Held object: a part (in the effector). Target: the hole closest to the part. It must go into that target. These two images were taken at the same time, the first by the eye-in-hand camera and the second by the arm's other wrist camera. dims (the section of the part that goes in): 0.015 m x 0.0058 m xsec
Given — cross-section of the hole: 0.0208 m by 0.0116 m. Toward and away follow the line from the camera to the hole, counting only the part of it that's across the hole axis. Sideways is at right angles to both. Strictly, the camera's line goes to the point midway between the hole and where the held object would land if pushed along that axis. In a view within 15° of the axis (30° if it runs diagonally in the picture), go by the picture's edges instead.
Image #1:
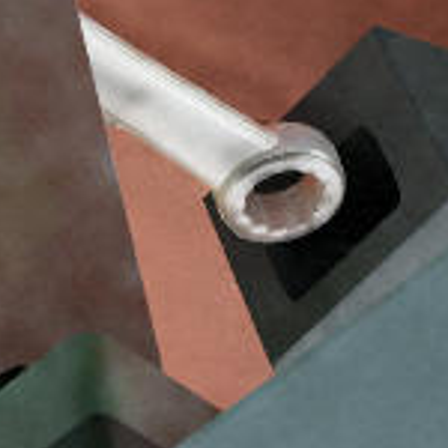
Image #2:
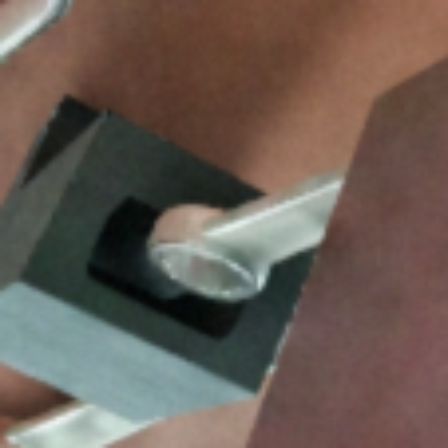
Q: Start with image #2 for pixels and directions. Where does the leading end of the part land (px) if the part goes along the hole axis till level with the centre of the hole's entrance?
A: (176,268)

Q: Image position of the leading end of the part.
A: (179,266)

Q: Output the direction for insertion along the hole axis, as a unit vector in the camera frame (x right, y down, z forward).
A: [-0.49, 0.28, 0.83]

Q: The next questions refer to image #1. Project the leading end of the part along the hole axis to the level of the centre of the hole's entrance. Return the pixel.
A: (328,211)

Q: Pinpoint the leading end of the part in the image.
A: (320,209)

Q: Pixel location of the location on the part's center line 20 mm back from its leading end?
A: (205,136)

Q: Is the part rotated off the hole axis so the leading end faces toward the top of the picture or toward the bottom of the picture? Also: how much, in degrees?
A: 13 degrees down

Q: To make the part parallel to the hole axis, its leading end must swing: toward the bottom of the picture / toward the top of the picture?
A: Up

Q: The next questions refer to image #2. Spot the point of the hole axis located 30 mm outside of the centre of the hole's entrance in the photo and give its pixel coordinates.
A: (255,228)

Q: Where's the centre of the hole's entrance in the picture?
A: (174,268)

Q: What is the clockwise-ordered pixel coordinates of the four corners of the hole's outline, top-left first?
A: (121,191), (263,264), (226,345), (79,273)

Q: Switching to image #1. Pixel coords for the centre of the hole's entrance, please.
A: (328,213)

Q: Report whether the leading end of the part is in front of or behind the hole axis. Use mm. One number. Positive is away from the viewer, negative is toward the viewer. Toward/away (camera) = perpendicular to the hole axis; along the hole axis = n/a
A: 0

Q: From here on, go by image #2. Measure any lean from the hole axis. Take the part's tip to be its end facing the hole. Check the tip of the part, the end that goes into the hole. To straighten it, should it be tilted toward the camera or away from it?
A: Away from it

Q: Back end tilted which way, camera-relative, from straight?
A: Away from the camera.
